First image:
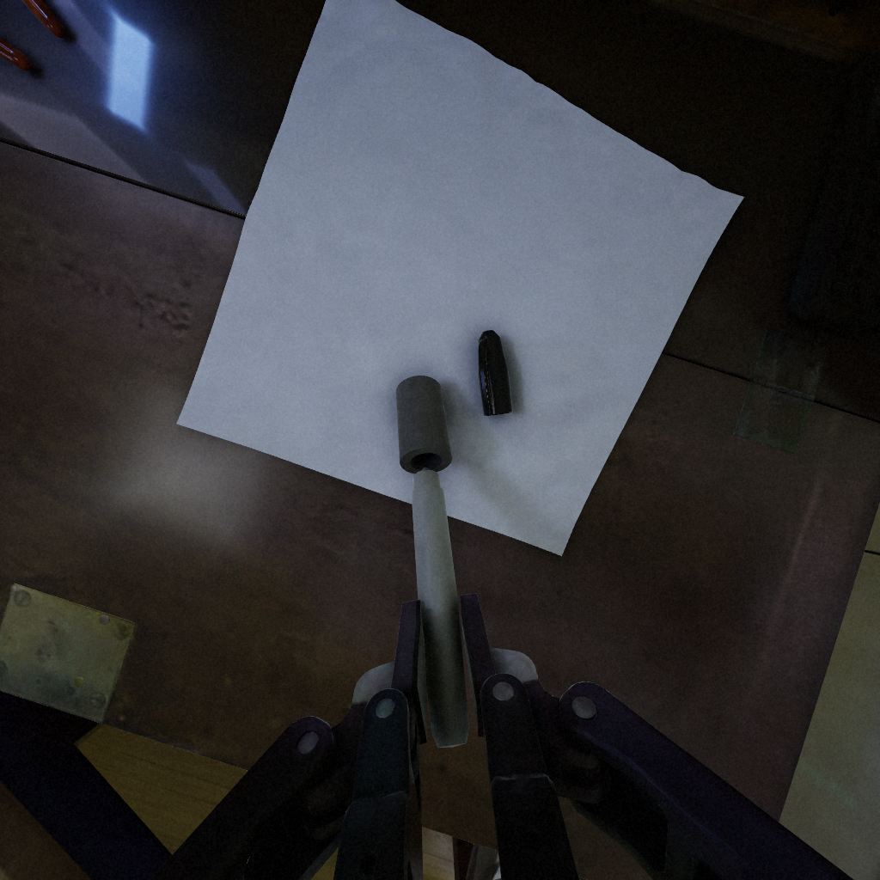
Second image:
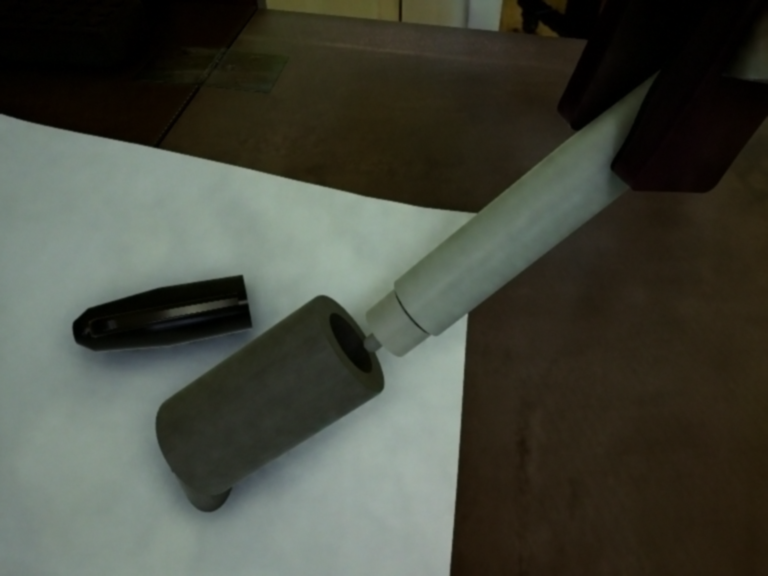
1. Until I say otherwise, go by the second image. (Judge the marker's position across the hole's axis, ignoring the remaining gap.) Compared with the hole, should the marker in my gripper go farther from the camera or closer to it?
It should go closer to the camera.
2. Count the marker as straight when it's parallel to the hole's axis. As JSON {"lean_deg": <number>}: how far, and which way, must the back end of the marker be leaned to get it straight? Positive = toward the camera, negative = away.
{"lean_deg": -6}
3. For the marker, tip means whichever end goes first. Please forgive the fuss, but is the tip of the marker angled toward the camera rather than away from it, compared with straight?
No
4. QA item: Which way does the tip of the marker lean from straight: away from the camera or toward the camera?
The tip leans 6° away from the camera.
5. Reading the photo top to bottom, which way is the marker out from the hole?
Toward the bottom
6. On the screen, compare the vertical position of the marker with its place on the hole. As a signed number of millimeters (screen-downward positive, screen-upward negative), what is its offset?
+3.1 mm
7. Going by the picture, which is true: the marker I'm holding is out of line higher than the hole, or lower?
lower
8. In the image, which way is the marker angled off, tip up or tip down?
Tip down
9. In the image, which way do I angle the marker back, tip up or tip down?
Tip up
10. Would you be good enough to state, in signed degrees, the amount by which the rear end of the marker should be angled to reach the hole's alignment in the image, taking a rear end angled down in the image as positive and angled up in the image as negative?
+5°
